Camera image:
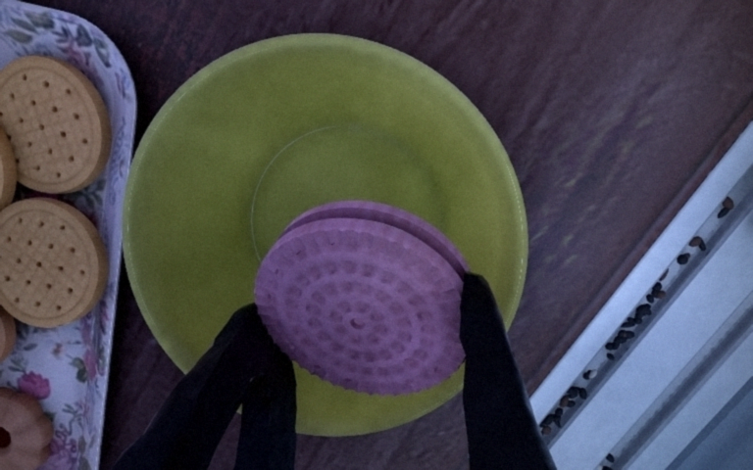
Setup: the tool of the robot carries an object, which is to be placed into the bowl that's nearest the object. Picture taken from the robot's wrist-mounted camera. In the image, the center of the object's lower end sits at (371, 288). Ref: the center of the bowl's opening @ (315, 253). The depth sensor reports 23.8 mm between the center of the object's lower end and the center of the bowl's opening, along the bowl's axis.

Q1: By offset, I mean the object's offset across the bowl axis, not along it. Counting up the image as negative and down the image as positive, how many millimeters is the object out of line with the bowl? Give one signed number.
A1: +2 mm

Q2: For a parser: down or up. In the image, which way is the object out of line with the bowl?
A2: down

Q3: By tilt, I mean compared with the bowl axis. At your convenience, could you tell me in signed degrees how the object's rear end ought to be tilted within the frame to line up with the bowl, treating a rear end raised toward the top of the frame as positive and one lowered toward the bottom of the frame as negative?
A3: +22.0°

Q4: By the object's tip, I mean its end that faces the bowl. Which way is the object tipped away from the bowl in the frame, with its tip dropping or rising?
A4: rising

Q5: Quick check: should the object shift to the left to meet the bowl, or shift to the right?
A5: It should shift to the left.
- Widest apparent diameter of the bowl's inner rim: 397 px
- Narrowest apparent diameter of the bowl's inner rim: 374 px
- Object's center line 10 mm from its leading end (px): (359, 318)
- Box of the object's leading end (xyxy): [274, 198, 476, 360]
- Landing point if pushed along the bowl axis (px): (380, 261)
